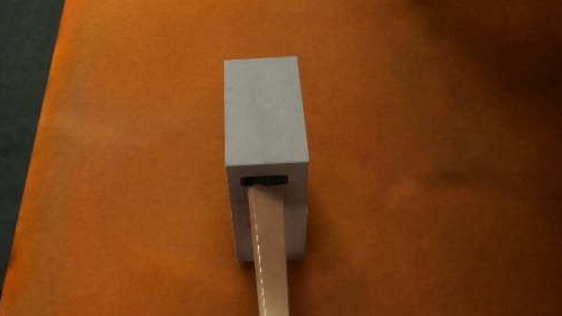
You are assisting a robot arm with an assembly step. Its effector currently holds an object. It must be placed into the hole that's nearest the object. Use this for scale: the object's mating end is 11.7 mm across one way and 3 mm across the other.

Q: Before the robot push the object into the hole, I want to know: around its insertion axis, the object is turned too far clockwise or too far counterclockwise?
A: Too far clockwise
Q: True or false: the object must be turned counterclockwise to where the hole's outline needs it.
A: True
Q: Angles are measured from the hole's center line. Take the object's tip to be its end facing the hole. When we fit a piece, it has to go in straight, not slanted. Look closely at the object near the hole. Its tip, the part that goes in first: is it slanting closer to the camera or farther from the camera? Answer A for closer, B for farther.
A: B
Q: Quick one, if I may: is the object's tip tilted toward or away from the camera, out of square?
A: Away
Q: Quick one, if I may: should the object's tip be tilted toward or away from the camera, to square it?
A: Toward
